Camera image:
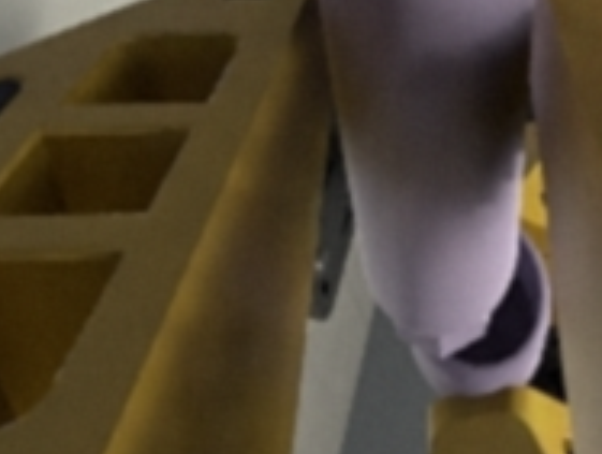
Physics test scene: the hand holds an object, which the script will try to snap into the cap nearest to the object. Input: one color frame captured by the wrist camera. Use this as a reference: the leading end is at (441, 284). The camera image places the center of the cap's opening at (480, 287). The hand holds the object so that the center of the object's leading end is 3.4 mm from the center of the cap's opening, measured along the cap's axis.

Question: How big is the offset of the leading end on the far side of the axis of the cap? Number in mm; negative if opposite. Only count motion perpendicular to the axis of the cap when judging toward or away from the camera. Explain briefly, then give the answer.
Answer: Leading end at (441, 284), cap at (480, 287)
Gap along the axis ≈ 3.4 mm
Pushed straight in, it lands at (440, 294)
Its miss has a component of 13.7 px toward the camera
Scale that way ≈ 8.05 px/mm
Offset = 13.7 / 8.05 = 1.7 mm
So: -1.7

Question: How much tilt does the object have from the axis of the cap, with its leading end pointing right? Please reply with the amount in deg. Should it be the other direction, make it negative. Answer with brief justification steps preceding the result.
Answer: Leading end at (441, 284)
50 mm back along its center line: (432, 97)
If it were straight, that would be at (456, 95)
The difference has a component of 22.6 px left
At about 8.81 px/mm, that's 22.6 / 8.81 = 2.6 mm
Its back end leans asin(2.6 / 50) = 3° that way, so its leading end points right
So: 3

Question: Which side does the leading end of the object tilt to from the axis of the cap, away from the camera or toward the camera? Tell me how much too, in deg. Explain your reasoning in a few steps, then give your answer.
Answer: Leading end at (441, 284)
50 mm back along its center line: (432, 97)
If it were straight, that would be at (456, 95)
The difference has a component of 5.9 px toward the camera
At about 8.82 px/mm, that's 5.9 / 8.82 = 0.7 mm
Its back end leans asin(0.7 / 50) = 1° that way, so its leading end points away from the camera
So: away, 1°
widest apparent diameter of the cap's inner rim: 148 px
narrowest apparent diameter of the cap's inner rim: 121 px
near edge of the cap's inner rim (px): (473, 366)
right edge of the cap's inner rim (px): (541, 298)
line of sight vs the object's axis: 19°
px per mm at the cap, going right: 6.7
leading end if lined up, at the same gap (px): (481, 277)
